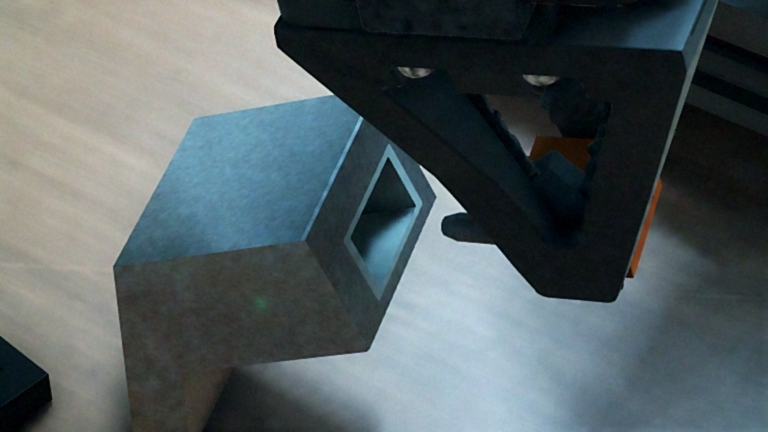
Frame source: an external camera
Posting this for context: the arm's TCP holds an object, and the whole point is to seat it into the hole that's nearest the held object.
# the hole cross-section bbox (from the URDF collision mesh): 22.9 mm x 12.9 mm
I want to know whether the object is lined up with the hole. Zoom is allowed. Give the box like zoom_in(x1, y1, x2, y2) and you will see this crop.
zoom_in(300, 110, 580, 390)
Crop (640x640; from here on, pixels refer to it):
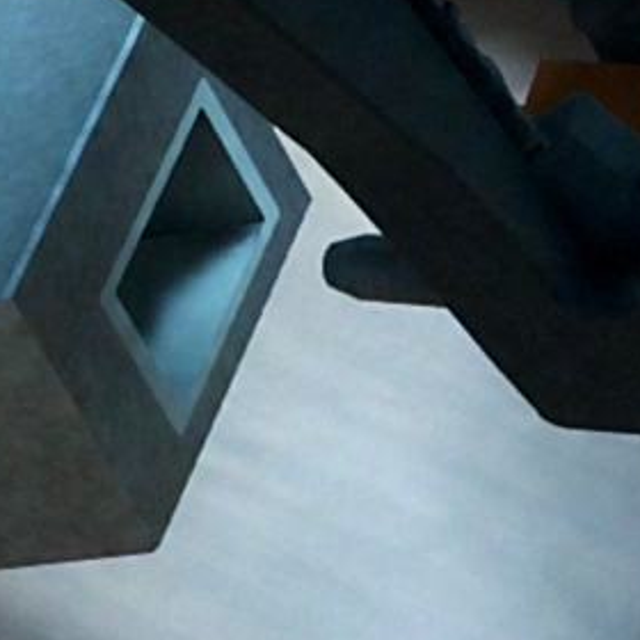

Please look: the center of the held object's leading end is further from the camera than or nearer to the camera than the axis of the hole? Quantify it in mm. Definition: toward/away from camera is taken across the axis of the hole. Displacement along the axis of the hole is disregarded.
2.2 mm nearer

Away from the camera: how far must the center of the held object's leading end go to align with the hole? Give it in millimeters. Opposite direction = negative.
2.2

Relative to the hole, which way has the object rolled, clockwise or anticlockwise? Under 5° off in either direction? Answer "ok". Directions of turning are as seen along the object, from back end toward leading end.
Anticlockwise

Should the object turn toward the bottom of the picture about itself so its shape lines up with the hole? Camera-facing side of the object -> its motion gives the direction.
No

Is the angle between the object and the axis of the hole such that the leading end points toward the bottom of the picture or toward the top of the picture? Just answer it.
Up

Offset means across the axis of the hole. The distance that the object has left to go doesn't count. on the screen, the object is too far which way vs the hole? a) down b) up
b

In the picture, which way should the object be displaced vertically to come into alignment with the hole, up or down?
Down

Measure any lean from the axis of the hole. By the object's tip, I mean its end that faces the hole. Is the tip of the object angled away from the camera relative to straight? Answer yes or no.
no
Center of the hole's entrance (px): (192, 255)
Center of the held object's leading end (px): (353, 195)
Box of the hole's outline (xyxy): [114, 105, 266, 407]
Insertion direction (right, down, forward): [-0.85, 0.12, 0.51]
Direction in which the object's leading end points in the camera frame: [-0.93, -0.08, 0.36]
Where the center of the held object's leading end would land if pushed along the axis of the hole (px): (173, 221)
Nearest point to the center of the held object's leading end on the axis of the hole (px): (371, 229)
